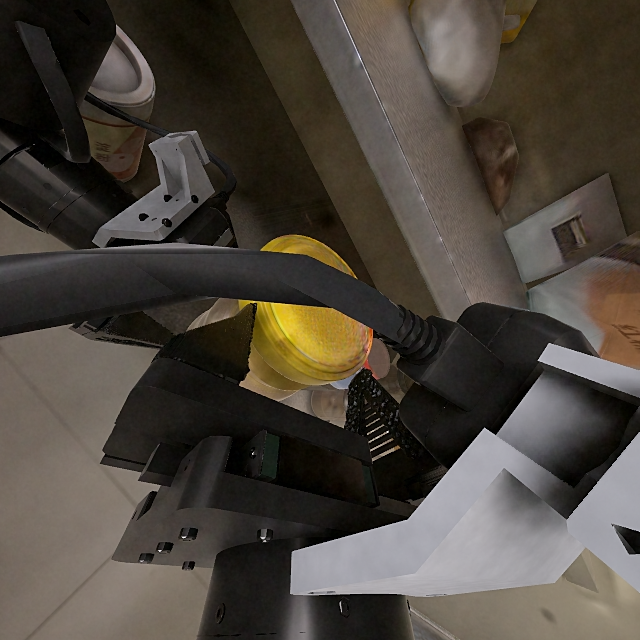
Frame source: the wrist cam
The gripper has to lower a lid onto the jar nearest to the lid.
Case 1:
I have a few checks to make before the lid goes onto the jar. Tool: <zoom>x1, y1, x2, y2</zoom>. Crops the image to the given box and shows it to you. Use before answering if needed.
<zoom>160, 210, 430, 480</zoom>
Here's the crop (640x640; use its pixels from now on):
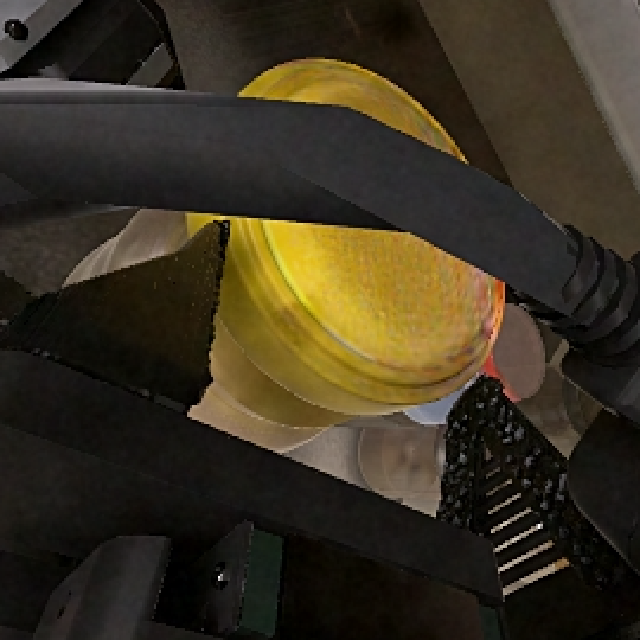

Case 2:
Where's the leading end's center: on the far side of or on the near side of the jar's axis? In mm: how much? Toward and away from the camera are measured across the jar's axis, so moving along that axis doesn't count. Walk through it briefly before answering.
Leading end at x=354, y=239, jar at x=317, y=282
Gap along the axis ≈ 35.0 mm
Pushed straight on, it lands at x=297, y=263
Its miss has a component of 11.0 px to the near side
Scale that way ≈ 2.03 px/mm
Offset = 11.0 / 2.03 = 5.4 mm
Final answer: near side, 5.4 mm

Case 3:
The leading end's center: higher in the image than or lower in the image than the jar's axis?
higher

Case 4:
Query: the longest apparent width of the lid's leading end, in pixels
352 px

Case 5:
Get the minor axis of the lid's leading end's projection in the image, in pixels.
257 px

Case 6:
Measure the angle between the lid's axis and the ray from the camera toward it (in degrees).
44°

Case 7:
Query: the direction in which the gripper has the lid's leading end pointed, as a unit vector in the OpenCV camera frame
[-0.63, 0.32, 0.70]

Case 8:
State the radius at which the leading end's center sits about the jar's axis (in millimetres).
11.3 mm
